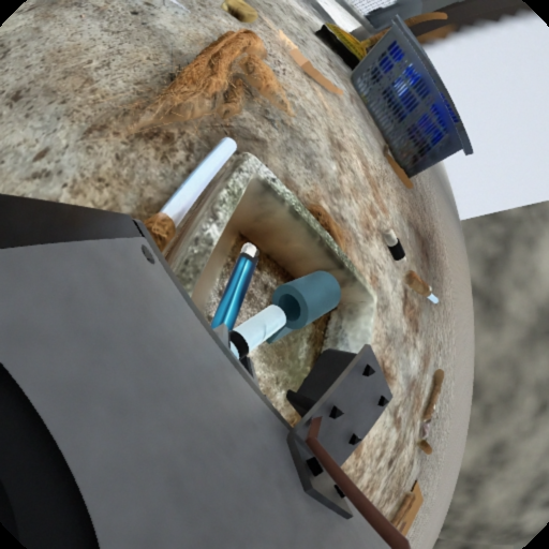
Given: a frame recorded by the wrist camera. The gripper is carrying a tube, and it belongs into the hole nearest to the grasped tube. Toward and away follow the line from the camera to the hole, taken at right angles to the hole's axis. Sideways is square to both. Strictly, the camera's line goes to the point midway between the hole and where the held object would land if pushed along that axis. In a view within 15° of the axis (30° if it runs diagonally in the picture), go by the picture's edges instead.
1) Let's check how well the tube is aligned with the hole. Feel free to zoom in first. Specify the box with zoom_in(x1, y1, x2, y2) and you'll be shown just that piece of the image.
zoom_in(190, 270, 320, 400)
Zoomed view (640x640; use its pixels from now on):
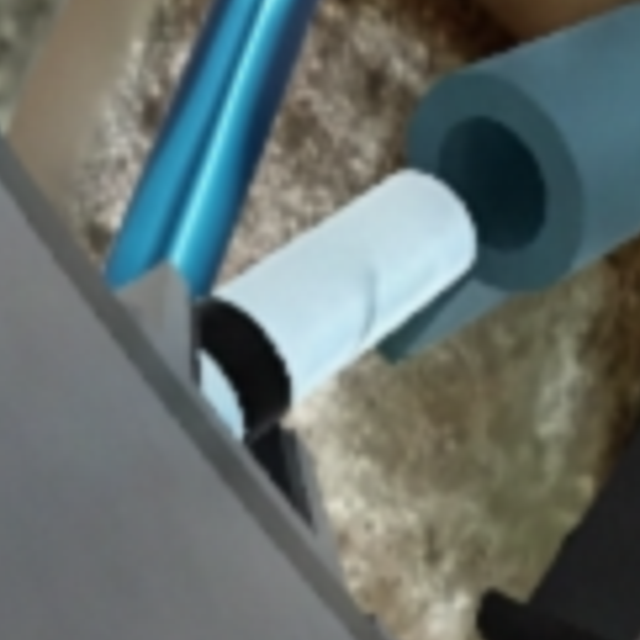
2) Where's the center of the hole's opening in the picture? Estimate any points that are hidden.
(490, 184)
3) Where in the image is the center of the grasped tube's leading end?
(427, 224)
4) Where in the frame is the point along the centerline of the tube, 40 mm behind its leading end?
(249, 352)
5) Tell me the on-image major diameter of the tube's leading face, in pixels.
121 px
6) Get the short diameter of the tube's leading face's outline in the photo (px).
79 px
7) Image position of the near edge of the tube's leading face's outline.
(465, 206)
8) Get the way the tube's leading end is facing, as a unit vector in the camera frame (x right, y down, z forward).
[0.61, -0.33, 0.72]
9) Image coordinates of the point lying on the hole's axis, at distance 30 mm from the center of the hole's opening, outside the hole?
(347, 254)
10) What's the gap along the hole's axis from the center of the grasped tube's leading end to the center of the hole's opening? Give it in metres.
0.0044 m
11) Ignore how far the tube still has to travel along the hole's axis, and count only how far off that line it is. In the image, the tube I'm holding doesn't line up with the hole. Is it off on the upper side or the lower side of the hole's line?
lower
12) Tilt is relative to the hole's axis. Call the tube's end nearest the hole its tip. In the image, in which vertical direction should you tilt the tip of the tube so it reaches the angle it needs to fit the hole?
Down
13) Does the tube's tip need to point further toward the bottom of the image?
Yes
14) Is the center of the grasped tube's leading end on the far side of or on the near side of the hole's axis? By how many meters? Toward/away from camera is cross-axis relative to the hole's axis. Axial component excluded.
Far side, 0.0121 m
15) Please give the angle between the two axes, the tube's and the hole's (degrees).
8°
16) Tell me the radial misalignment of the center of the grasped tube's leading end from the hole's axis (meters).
0.0121 m
